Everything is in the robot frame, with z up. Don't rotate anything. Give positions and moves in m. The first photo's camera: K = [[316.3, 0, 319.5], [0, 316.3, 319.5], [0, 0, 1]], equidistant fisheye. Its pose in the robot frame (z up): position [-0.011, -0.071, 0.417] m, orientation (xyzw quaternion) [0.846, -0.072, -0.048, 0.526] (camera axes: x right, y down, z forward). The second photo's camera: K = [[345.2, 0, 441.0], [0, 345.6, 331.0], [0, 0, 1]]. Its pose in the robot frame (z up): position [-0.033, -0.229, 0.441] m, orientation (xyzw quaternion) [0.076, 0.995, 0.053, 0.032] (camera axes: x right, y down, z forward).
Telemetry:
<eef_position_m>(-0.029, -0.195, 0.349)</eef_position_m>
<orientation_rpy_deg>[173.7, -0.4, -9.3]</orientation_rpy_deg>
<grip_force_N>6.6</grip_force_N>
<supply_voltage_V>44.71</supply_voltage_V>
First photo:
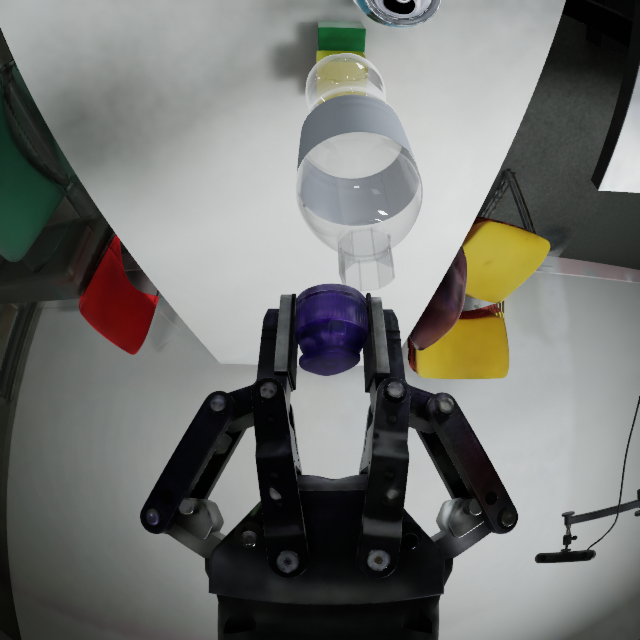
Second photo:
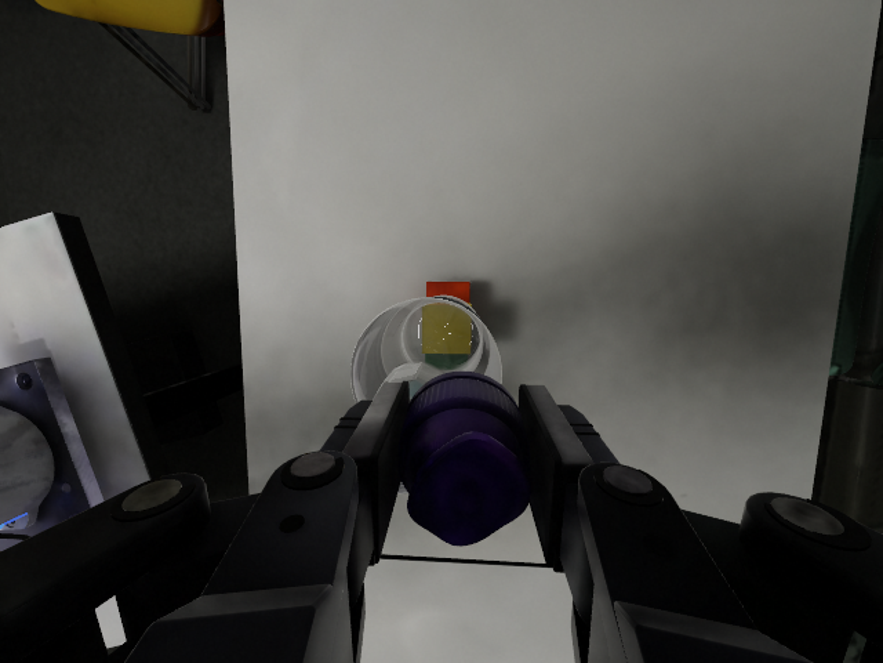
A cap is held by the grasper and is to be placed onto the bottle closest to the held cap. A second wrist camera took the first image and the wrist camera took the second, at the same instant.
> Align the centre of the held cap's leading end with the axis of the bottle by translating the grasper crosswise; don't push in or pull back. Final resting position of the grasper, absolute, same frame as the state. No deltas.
(-0.012, -0.195, 0.349)
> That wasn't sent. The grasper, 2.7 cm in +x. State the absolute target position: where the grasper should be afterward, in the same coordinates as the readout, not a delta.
(-0.002, -0.195, 0.349)
